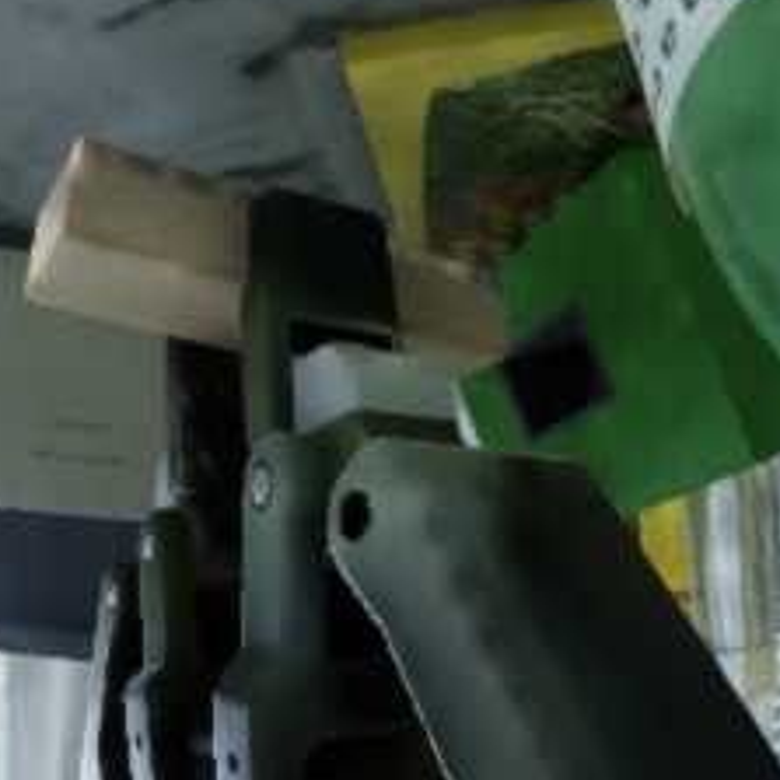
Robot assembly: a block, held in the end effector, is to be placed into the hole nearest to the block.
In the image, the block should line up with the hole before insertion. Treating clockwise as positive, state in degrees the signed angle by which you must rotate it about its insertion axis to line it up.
-6°
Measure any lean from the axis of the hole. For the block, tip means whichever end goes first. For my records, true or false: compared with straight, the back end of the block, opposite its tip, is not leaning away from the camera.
True
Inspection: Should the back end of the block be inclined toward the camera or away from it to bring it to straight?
The back end should be inclined 8° away from the camera.
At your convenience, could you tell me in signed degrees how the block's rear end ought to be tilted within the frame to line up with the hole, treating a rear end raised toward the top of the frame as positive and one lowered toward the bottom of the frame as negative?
-20°
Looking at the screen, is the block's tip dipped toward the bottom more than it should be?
Yes
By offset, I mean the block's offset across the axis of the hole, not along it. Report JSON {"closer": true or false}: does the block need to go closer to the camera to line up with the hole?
{"closer": false}
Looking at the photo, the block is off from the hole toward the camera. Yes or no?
Yes
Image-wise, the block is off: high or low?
High
